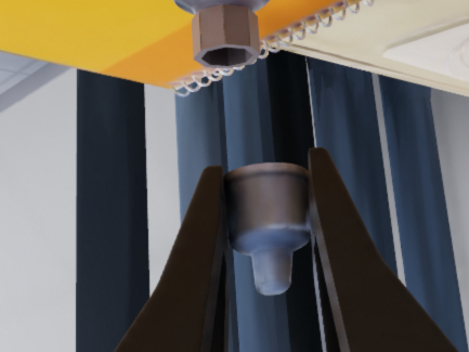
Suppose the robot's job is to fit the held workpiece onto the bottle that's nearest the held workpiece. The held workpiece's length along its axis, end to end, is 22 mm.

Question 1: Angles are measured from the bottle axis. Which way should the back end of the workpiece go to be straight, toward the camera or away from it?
Away from the camera, by 7°.

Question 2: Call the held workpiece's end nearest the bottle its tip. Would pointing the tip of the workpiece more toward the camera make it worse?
No

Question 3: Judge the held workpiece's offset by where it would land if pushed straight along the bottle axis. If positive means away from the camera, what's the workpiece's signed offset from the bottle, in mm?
+6.5 mm

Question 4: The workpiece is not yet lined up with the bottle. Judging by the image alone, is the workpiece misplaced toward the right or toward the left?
Toward the right

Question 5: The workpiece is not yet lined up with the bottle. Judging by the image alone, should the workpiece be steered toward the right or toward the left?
Toward the left

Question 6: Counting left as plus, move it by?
5.7 mm
